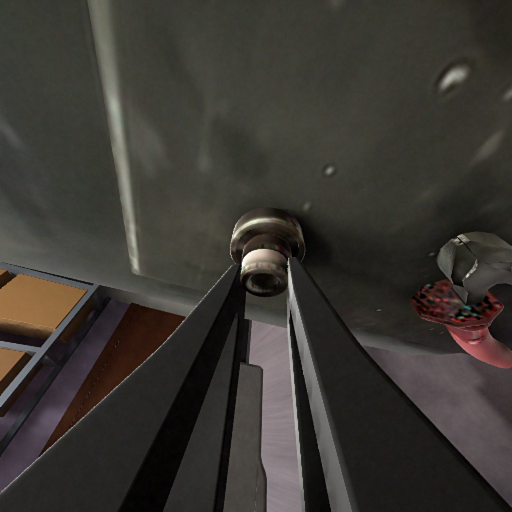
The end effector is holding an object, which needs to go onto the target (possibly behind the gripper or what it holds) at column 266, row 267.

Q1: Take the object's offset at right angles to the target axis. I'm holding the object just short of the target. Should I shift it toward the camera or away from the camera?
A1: I should shift it away from the camera.
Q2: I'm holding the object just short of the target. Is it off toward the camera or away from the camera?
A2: It's off toward the camera.
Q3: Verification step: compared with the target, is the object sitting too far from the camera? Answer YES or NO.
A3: NO
